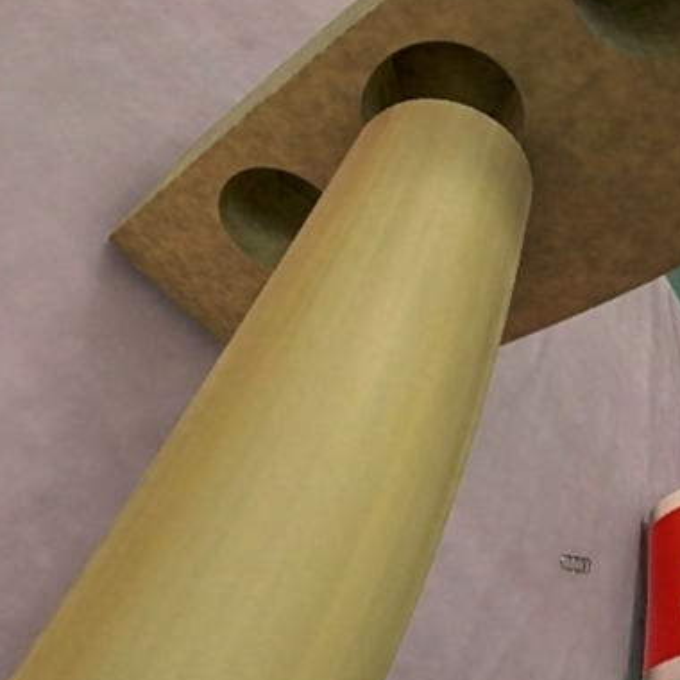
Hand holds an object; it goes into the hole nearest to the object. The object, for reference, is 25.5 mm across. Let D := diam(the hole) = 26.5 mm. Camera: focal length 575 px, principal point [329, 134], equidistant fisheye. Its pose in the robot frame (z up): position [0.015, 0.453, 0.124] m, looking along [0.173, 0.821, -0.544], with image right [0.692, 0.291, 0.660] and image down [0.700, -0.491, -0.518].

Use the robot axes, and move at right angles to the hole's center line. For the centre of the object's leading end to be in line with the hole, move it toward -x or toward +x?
-x
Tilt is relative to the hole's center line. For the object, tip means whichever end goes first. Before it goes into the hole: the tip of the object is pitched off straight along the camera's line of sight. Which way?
Toward the lens
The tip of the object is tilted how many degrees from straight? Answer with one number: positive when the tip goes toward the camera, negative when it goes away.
+6°
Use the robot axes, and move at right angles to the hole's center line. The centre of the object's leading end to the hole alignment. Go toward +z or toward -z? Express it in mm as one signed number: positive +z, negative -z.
-1
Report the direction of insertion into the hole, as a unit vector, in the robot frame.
[0.00, 1.00, 0.00]
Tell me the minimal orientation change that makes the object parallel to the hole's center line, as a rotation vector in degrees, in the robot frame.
[-8, 0, 0]
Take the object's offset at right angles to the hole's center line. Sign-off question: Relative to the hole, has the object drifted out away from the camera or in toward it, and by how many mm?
Out away from the camera, 1 mm
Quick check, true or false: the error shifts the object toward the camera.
False
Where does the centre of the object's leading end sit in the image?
[442, 174]
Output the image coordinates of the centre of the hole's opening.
[441, 119]
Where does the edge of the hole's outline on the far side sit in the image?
[425, 185]
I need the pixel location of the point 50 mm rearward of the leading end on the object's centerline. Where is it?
[289, 522]
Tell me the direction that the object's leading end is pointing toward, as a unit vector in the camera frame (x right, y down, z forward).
[0.38, -0.56, 0.74]
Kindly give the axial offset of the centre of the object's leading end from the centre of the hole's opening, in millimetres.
14 mm
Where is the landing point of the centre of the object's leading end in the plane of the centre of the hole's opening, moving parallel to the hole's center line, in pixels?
[453, 126]
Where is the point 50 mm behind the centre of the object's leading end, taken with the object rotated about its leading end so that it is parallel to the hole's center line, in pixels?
[344, 523]
